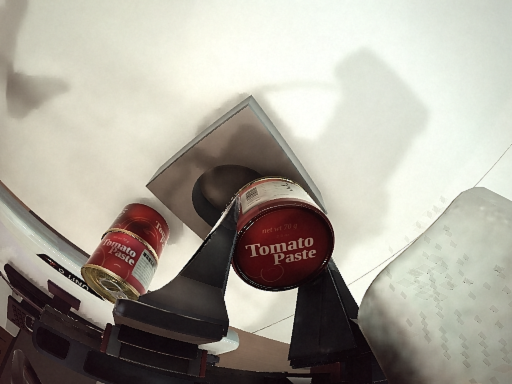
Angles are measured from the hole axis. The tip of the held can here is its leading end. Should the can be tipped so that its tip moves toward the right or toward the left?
Its tip should move toward the right.
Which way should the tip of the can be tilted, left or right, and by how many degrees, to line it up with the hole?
Right, 7 degrees
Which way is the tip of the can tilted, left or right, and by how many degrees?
Left, 7 degrees
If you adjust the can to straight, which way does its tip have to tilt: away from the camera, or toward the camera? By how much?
Toward the camera, 15 degrees
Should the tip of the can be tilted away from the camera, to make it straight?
No
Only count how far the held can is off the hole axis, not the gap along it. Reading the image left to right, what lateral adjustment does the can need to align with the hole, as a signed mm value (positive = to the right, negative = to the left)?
-24.7 mm
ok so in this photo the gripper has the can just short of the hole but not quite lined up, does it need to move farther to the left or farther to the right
farther to the left
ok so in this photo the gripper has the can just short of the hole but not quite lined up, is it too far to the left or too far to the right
too far to the right
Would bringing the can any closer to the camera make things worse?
No
